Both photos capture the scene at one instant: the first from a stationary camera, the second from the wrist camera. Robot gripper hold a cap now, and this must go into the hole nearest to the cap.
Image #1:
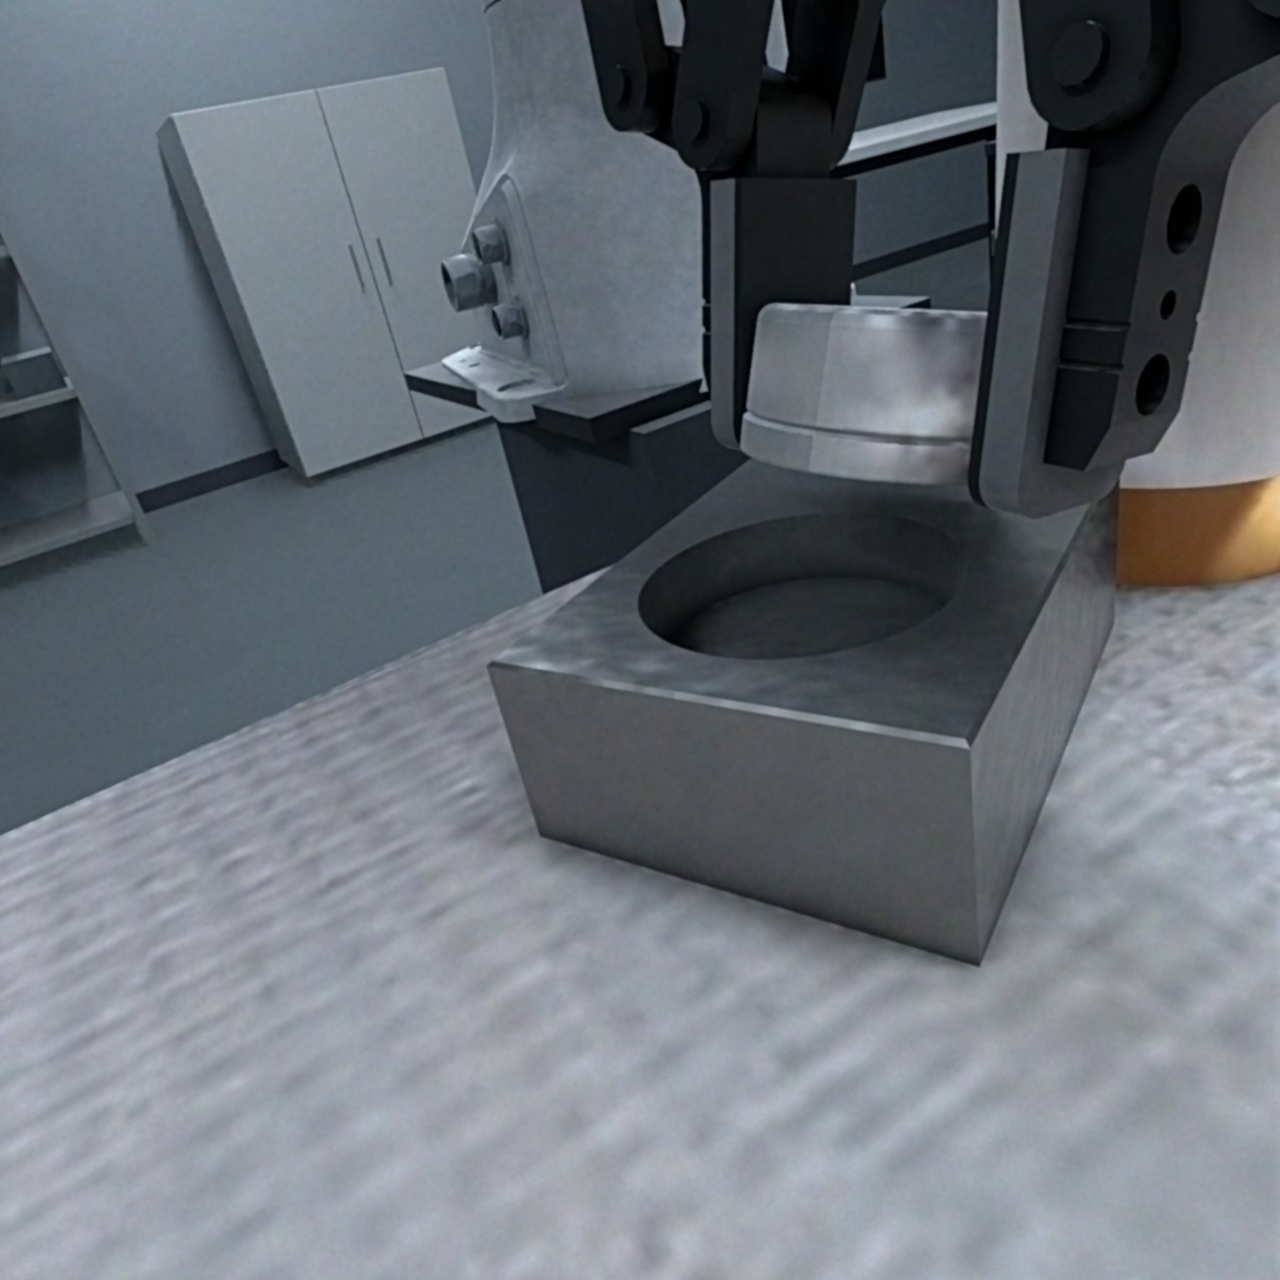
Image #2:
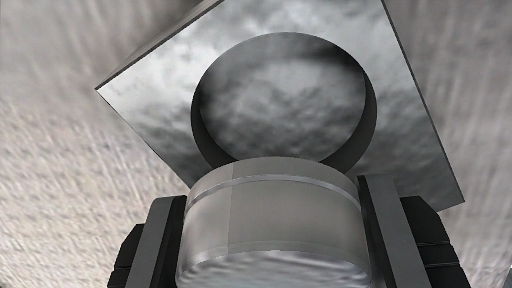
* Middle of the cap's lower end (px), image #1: [889, 457]
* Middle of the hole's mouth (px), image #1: [796, 576]
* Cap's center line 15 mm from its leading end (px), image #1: [904, 342]
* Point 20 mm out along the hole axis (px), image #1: [778, 439]
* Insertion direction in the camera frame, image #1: [0.19, 0.87, 0.46]
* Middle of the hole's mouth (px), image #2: [282, 125]
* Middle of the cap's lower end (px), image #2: [272, 209]
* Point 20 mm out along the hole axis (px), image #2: [286, 176]
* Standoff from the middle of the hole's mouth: 13 mm
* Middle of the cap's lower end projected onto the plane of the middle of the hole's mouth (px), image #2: [272, 175]
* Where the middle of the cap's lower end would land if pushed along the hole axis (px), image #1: [896, 544]

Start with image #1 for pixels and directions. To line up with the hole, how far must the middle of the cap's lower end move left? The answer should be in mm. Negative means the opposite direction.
14

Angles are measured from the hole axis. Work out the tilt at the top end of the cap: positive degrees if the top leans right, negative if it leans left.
+12°

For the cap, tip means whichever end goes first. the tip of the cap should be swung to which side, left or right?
right

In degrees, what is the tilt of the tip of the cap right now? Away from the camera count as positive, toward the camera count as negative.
-10°

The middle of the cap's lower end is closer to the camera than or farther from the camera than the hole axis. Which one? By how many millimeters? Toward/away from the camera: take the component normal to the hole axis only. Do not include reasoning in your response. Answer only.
Farther, 7 mm

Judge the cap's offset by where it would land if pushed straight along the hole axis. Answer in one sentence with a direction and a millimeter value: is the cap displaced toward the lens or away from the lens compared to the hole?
It is displaced 7 mm away from the lens.

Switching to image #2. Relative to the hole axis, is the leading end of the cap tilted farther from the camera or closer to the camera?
Closer

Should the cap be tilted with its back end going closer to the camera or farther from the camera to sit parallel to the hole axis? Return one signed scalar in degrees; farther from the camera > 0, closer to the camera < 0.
-16
